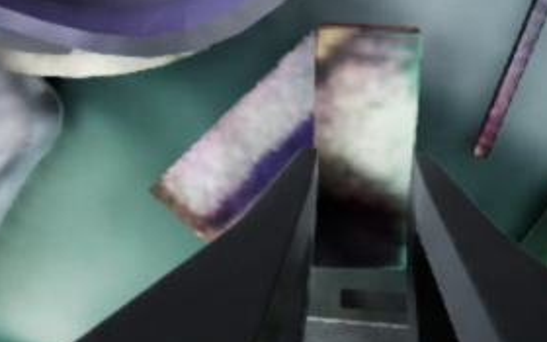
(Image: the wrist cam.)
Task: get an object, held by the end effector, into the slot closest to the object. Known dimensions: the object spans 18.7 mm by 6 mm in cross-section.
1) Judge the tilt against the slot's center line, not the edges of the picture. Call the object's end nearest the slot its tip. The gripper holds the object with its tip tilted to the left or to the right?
The tip is tilted to the right.

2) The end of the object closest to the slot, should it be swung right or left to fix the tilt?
It should be swung left.

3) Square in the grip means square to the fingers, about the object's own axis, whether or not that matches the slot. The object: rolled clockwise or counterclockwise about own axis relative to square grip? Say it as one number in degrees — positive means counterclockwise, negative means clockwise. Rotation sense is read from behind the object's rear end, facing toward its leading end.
-1.2
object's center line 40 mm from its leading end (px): [367, 65]
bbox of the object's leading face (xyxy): [311, 253, 406, 271]
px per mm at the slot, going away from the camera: 2.7
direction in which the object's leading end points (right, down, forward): [-0.05, 0.95, 0.30]
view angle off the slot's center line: 56.8°
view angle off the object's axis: 60.4°
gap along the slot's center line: 9.0 mm
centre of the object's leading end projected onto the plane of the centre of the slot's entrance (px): [354, 300]
